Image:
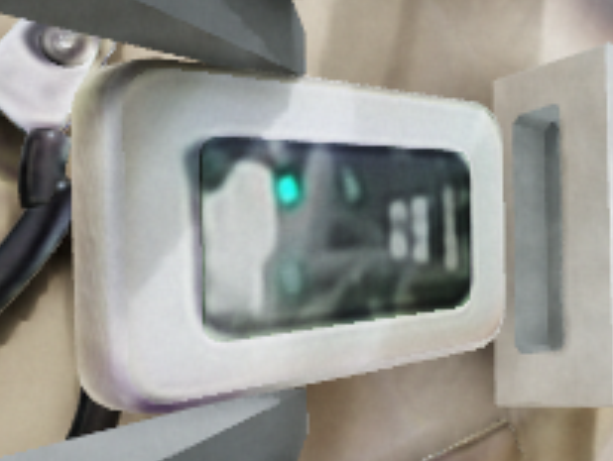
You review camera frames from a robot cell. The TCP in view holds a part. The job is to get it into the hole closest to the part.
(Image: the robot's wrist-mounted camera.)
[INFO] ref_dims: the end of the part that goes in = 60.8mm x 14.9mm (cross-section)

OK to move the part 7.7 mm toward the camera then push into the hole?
No. Tilt the part's tail end 5.4 degrees up in the image and 8.9 degrees away from the camera, pivoting on its leading end. Roll it 6.0 degrees counterclockwise, as seen from its tail end. Then make that move, and push it straight in.
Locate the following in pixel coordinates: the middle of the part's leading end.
[486, 224]
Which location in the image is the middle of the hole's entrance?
[537, 228]
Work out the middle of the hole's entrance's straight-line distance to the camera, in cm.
24.2 cm
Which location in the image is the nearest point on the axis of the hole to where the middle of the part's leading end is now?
[506, 225]
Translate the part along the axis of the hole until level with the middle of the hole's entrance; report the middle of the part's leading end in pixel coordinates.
[517, 228]
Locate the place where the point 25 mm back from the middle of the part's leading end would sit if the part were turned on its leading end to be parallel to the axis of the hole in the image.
[403, 215]
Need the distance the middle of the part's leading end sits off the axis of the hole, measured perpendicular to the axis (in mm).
7.7 mm
